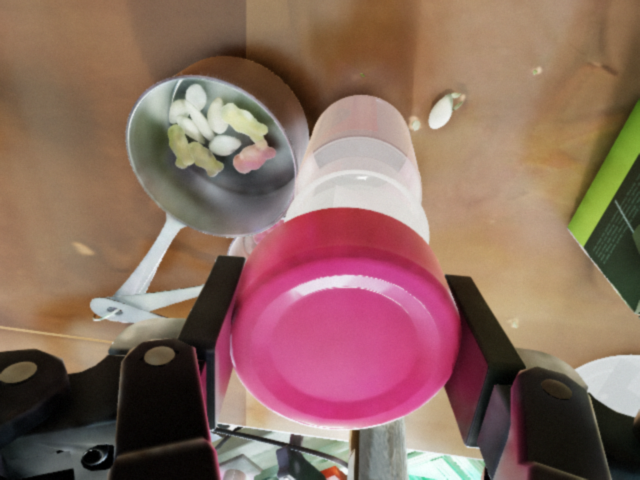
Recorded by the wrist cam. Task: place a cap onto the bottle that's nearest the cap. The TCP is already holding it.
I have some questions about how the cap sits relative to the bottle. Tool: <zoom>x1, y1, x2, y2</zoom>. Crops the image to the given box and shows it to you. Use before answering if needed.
<zoom>170, 50, 560, 440</zoom>
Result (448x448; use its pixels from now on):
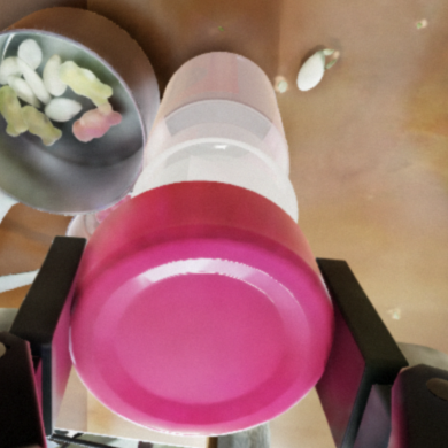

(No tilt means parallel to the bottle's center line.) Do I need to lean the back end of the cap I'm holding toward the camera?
No.

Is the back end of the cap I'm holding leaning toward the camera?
Yes.

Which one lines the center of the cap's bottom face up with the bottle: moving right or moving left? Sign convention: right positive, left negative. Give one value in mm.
2.7

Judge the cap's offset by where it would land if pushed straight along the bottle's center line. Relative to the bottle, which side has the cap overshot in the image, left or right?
Left

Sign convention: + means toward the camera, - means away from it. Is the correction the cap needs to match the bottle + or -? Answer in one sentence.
The correction is -.

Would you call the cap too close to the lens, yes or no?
Yes

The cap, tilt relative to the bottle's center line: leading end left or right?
left

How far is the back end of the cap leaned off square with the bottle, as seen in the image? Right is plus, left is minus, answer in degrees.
5.1°

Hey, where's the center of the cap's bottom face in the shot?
[196, 287]

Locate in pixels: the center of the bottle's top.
[212, 223]

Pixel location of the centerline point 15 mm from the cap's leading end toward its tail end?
[199, 331]

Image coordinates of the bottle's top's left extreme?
[131, 218]

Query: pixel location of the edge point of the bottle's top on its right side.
[294, 229]

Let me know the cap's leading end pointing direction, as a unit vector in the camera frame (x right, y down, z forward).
[0.01, -0.47, 0.88]

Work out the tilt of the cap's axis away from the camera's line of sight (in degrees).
35.7

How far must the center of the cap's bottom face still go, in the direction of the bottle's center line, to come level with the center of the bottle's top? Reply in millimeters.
41.0 mm

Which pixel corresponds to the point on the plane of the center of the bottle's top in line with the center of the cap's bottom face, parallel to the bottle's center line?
[204, 199]

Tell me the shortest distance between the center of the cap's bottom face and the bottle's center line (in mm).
8.4
